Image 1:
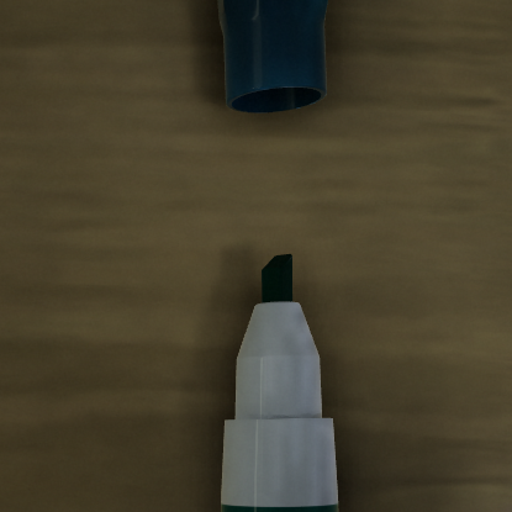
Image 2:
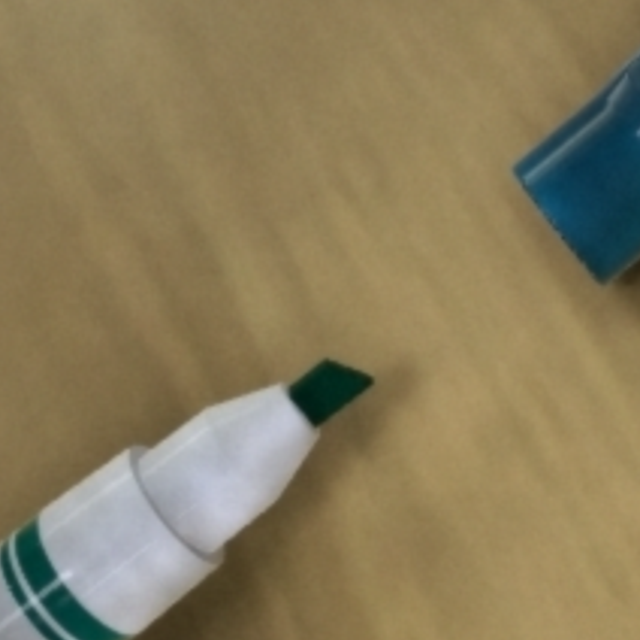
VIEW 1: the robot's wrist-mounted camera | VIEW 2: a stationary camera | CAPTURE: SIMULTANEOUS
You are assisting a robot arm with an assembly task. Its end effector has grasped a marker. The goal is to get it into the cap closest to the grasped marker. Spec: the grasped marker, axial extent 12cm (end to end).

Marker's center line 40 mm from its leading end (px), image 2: [78, 591]
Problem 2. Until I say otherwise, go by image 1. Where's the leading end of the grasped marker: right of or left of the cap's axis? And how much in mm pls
Left, 0.3 mm
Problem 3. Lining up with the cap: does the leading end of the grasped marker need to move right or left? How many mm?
Right, 0.3 mm
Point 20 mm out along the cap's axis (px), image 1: [281, 236]
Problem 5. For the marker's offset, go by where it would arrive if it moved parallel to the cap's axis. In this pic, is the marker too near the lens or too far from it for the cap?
Too near
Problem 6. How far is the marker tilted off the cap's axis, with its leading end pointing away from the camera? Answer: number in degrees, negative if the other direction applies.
2
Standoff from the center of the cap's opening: 22.7 mm
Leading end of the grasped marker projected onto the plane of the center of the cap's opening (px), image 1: [273, 97]
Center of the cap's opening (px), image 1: [276, 100]
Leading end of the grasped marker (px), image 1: [279, 253]
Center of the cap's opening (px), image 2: [555, 228]
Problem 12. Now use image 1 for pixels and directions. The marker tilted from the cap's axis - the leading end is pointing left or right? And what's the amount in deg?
Right, 2 deg
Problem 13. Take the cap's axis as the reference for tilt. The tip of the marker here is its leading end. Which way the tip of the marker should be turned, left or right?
It should be turned to the left.
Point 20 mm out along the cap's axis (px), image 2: [395, 362]
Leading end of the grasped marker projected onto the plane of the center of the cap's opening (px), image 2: [547, 217]
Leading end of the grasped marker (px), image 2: [365, 369]
